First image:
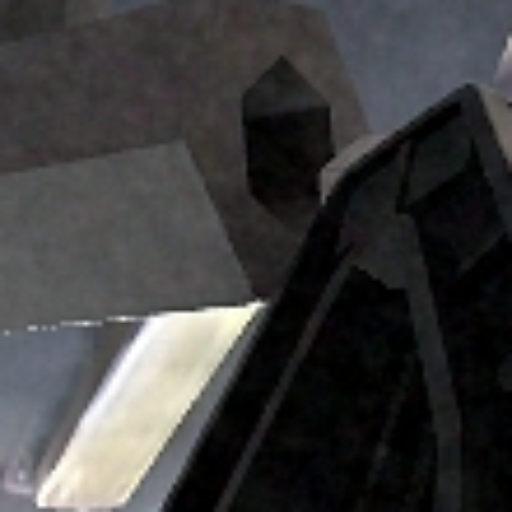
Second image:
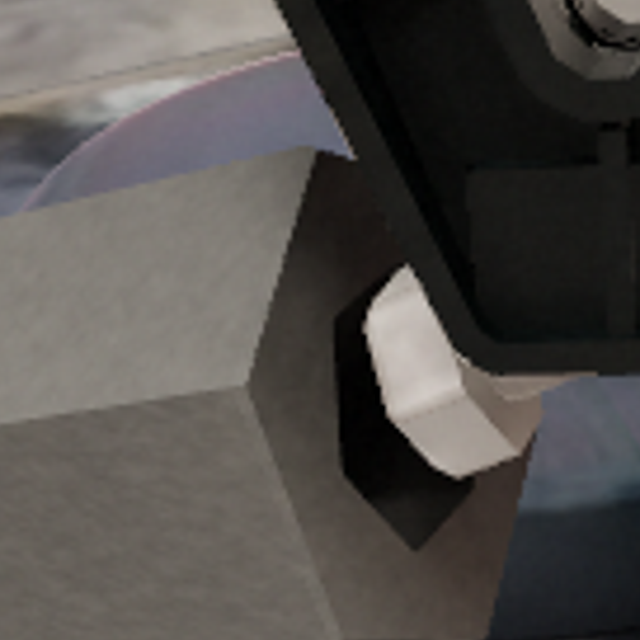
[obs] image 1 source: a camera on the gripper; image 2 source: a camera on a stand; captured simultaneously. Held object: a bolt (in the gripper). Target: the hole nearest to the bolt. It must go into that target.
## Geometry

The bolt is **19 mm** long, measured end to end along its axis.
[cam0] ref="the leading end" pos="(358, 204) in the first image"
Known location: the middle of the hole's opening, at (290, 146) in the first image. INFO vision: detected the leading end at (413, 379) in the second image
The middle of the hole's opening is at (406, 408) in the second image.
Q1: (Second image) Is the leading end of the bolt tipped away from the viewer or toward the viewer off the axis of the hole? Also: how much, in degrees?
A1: 8° toward
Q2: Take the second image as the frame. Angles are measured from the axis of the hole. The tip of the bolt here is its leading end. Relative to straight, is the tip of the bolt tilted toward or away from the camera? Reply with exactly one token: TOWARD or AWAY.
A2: TOWARD
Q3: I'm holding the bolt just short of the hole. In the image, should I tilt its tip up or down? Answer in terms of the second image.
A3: Up
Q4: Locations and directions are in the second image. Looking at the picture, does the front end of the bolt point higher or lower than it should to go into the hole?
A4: lower
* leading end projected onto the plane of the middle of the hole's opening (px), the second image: (343, 390)
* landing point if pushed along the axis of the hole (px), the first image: (314, 211)
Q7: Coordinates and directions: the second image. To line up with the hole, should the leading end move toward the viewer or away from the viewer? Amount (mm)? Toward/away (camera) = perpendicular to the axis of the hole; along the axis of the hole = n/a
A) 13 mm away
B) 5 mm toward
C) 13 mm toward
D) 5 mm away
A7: D
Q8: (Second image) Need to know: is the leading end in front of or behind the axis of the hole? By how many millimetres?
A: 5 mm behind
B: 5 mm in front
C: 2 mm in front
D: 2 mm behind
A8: B
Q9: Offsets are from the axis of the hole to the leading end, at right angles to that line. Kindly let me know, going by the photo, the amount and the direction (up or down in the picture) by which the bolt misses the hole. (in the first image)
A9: Down, 5 mm
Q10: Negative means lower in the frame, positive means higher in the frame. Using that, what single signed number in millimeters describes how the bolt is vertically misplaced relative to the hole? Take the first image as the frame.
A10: -5 mm
